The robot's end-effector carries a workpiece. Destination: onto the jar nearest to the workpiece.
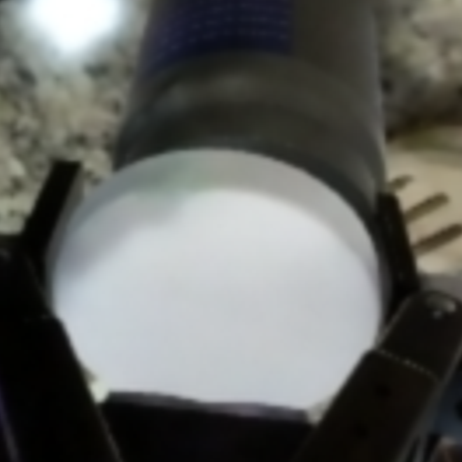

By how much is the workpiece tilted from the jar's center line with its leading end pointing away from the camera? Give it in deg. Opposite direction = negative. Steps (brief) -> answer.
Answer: If it were straight, the workpiece would be seen about 52° from end-on
It's seen about 45° from end-on
Its rear end leans 52 - 45 = 7° nearer to the camera, so its leading end points further from the camera
Answer: 7
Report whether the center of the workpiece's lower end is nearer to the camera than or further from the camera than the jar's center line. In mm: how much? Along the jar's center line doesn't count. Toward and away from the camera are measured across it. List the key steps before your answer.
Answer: Leading end at (218, 276), jar at (243, 237)
Gap along the axis ≈ 11.3 mm
Pushed straight on, it lands at (224, 234)
Its miss has a component of 0.1 px nearer to the camera
Scale that way ≈ 3.07 px/mm
Offset = 0.1 / 3.07 = 0.0 mm
Answer: 0.0 mm
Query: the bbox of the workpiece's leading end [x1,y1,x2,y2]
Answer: [62, 147, 377, 383]
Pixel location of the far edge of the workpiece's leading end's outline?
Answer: (207, 382)
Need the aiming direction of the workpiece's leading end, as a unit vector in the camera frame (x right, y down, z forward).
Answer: [0.06, -0.51, 0.86]
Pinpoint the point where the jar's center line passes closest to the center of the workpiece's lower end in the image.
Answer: (239, 279)
